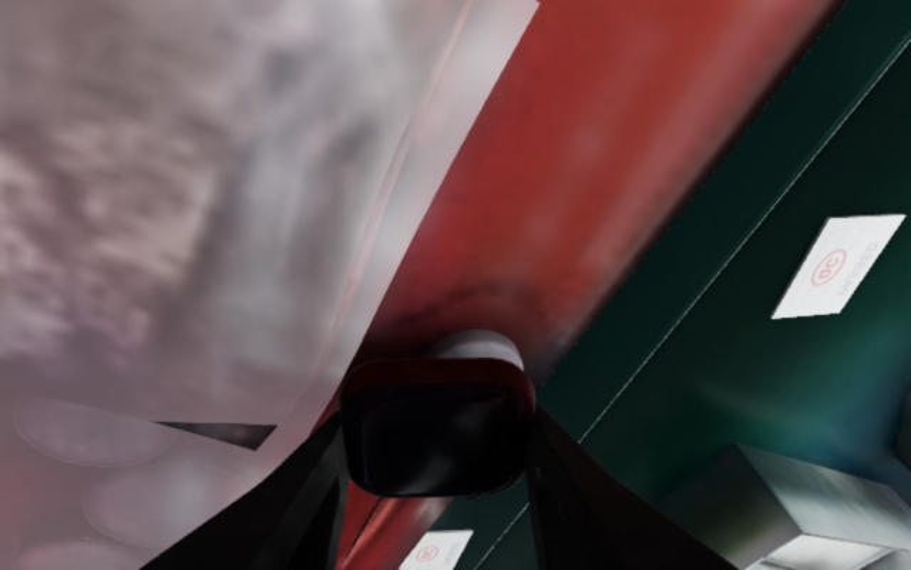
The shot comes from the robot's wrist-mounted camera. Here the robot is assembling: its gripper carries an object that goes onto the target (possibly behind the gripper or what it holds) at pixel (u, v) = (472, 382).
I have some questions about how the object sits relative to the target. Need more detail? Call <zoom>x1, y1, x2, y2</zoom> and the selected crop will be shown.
<zoom>220, 240, 550, 570</zoom>
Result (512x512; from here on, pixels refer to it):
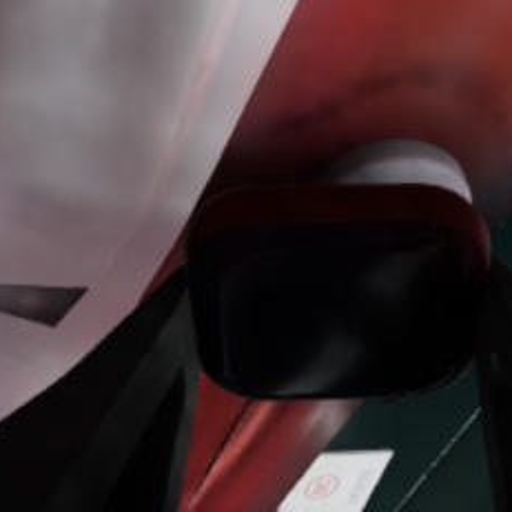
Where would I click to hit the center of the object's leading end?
(337, 265)
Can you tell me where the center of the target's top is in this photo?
(391, 222)
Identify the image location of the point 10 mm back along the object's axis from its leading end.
(338, 316)
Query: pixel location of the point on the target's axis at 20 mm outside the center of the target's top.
(418, 317)
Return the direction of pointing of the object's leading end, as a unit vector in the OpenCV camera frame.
[-0.04, -0.52, 0.86]
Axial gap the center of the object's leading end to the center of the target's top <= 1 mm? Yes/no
No
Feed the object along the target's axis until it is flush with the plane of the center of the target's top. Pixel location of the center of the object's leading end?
(327, 209)
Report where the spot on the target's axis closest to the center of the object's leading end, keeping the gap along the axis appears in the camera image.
(406, 277)
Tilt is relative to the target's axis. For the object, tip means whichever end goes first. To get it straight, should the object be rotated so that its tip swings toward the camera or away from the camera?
Toward the camera
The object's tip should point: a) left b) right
a
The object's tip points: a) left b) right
b
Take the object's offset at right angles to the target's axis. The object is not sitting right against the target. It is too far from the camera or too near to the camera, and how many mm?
Too near to the camera, by 7 mm.
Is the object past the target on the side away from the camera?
No
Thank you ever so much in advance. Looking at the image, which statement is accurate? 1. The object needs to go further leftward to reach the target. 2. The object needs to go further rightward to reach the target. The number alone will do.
2
